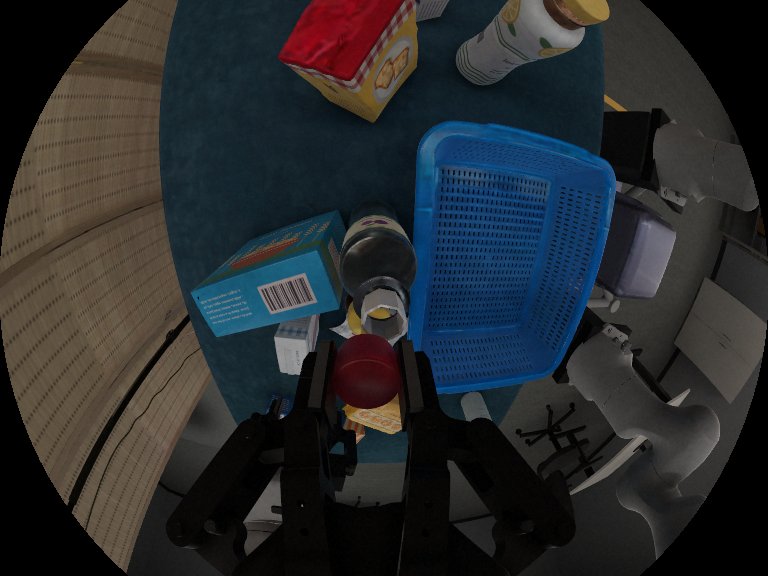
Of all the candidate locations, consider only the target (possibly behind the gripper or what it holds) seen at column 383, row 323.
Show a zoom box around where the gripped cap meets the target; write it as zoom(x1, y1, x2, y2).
zoom(280, 270, 430, 420)
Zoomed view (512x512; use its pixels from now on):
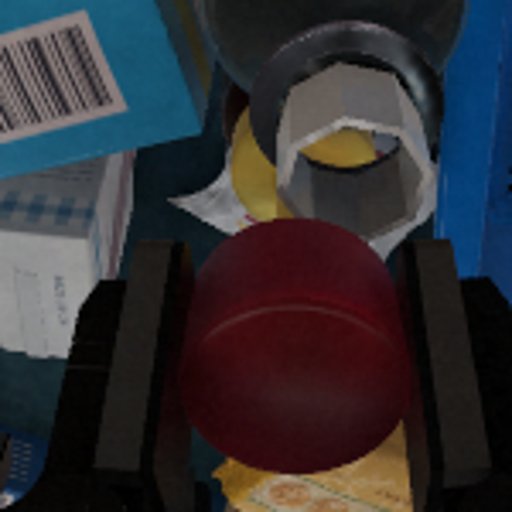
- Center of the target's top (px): [354, 183]
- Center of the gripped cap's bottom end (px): [294, 308]
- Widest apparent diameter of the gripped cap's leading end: 204 px
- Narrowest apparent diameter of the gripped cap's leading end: 171 px
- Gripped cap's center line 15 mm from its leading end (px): [295, 368]
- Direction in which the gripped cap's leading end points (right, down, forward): [-0.06, -0.28, 0.96]
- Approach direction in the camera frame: [-0.06, -0.46, 0.88]
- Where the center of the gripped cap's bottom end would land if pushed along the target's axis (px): [293, 233]
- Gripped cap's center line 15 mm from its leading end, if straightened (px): [295, 384]

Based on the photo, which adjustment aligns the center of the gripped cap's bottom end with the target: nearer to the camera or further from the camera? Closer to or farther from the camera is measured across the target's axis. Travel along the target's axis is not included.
Nearer

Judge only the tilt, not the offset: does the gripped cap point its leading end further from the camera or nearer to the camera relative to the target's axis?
Further

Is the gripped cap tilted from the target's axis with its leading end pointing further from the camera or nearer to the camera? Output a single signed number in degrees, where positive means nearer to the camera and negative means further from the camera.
-11

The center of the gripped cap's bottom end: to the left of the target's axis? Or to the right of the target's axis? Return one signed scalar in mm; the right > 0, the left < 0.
-9.9

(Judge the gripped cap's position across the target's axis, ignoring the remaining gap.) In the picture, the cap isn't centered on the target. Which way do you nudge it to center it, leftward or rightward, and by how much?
Rightward, 9.9 mm
